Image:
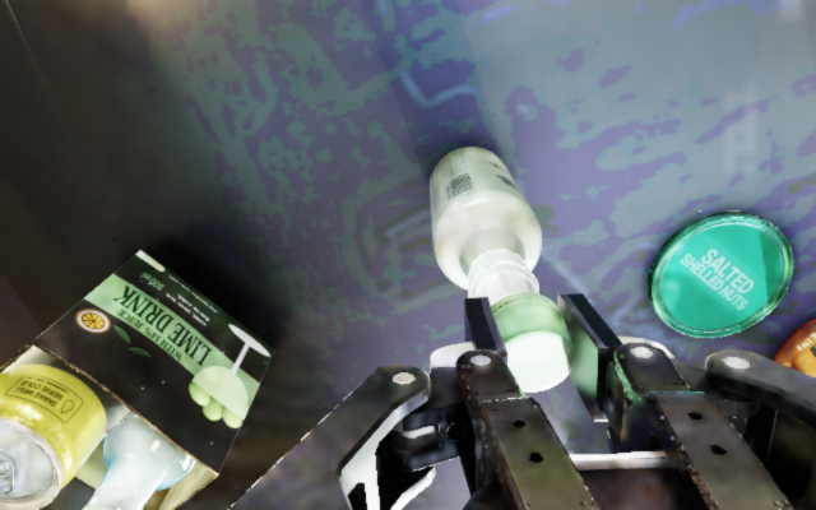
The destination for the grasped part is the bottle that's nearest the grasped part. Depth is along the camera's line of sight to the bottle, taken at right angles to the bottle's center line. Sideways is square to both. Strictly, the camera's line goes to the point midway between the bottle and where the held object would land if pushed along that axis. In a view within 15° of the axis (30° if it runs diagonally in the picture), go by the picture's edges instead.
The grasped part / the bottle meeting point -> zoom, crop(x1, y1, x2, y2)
crop(440, 260, 580, 400)
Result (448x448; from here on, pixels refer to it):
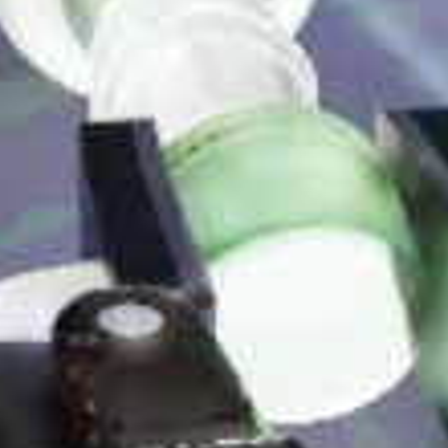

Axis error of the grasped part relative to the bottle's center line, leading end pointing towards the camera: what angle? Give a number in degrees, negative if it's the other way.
+6.4

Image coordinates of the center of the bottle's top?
x=229, y=190

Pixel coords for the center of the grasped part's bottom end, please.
x=262, y=203

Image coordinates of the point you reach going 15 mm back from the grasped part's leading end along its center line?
x=292, y=301

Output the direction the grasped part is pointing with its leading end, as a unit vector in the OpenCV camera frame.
[0.00, -0.50, 0.87]

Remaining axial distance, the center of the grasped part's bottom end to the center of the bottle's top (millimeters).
3.9 mm

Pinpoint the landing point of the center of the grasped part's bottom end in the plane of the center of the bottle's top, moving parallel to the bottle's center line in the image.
x=255, y=184

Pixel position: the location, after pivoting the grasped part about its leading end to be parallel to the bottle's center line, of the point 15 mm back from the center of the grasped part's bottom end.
x=291, y=287

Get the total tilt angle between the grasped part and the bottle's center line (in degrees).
6.5°
